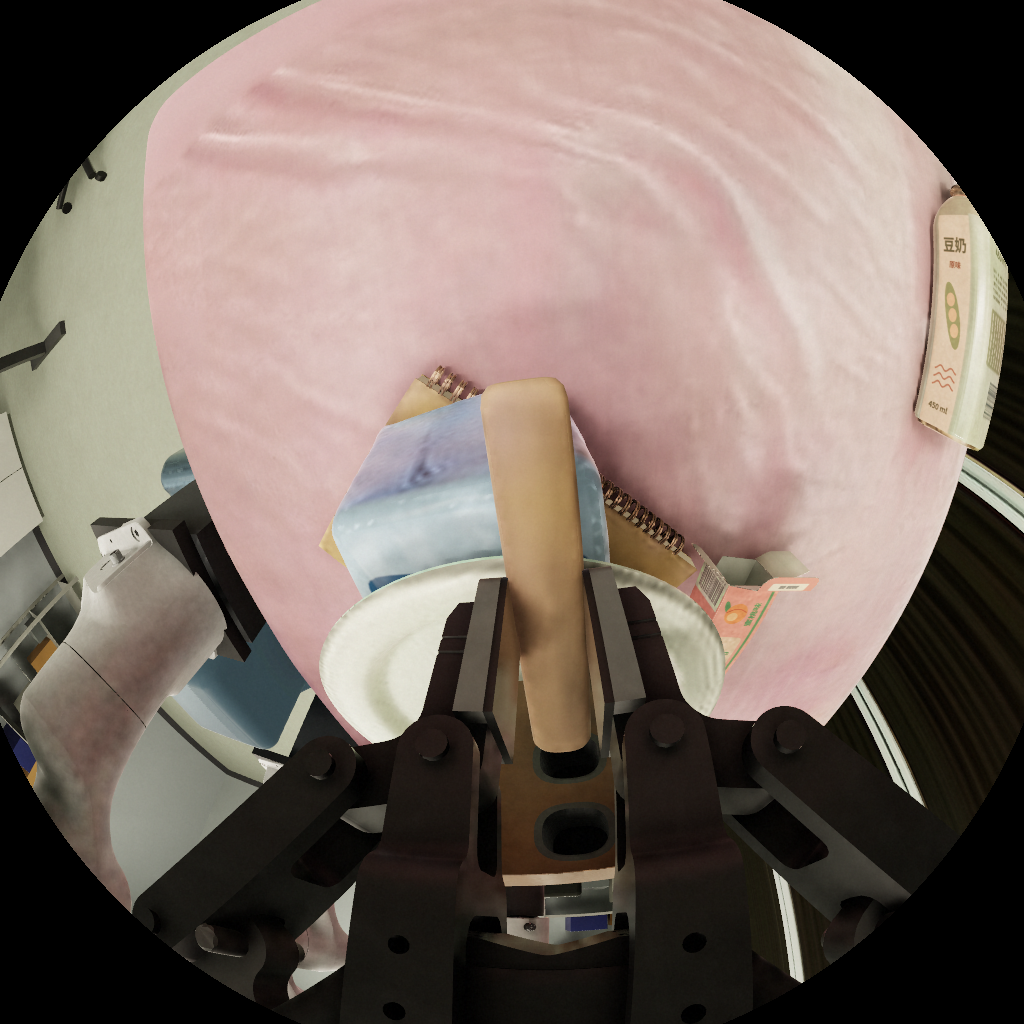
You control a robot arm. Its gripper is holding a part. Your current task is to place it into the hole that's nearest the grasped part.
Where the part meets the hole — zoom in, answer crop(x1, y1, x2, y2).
crop(380, 590, 710, 920)
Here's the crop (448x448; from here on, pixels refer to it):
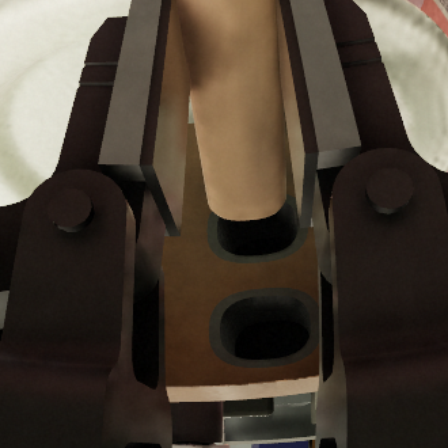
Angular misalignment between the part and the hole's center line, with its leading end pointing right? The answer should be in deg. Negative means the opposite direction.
-5
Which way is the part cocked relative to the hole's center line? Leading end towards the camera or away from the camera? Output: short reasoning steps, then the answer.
If it were straight, the part would be seen about 27° from end-on
It's seen about 38° from end-on
Its tail end leans 38 - 27 = 11° away from the camera, so its leading end points towards the camera
=> Towards
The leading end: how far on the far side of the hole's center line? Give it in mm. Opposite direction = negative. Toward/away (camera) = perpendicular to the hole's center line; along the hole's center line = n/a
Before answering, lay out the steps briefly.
Leading end at [247, 199], hole at [257, 226]
Gap along the axis ≈ 22.1 mm
Pushed straight in, it lands at [256, 234]
Its miss has a component of 7.1 px towards the camera
Scale that way ≈ 3.23 px/mm
Offset = 7.1 / 3.23 = 2.2 mm
=> -2.2
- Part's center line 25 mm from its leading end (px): [240, 125]
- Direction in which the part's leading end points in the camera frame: [0.13, 0.95, 0.29]
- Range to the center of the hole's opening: 14.7 cm
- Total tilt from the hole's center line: 12 deg
